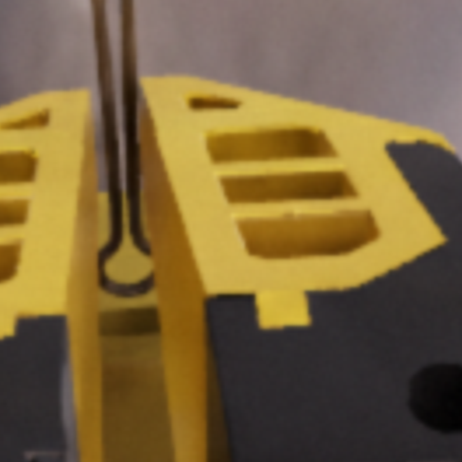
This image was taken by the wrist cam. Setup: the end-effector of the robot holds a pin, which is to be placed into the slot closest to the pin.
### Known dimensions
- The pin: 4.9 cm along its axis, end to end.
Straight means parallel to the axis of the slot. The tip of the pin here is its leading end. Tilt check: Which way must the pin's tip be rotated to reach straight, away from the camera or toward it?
The tip must be rotated 9° toward the camera.

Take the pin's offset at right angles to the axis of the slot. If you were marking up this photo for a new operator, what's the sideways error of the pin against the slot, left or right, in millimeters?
Left, 1.7 mm

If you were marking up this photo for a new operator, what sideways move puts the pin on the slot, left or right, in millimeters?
Right, 1.7 mm
